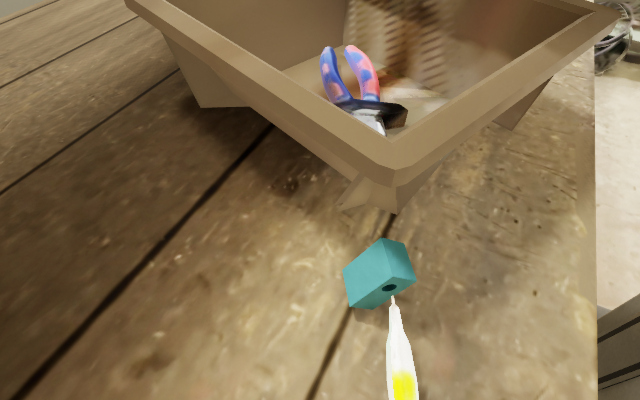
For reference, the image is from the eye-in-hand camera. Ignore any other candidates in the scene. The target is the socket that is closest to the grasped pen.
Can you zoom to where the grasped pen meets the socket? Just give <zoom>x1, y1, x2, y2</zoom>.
<zoom>350, 260, 450, 360</zoom>
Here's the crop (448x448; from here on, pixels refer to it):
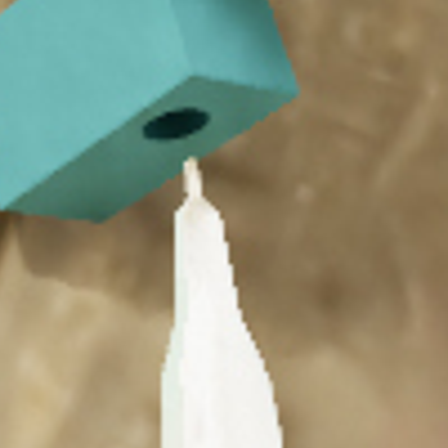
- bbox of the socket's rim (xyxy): [141, 109, 209, 140]
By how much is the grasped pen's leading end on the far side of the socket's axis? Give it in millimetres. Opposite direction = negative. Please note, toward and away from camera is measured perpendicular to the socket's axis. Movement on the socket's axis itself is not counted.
-2.3
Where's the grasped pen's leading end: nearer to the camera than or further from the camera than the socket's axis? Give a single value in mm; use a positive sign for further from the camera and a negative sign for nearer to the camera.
-2.3
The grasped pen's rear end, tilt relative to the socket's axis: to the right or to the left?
left
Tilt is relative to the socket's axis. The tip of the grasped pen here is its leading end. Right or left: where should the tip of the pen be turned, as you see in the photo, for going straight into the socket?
left
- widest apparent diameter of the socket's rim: 69 px
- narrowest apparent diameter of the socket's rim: 28 px
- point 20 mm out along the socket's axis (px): [215, 265]
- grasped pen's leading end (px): [190, 161]
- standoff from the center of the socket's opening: 6.4 mm
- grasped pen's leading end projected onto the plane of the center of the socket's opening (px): [178, 117]
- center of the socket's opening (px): [175, 125]
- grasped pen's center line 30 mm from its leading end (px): [216, 391]
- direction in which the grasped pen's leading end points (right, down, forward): [0.02, -0.78, 0.62]
